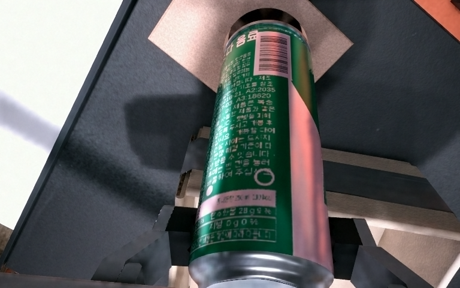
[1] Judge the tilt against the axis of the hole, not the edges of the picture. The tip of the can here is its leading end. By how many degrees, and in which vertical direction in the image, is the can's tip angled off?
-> 24° up
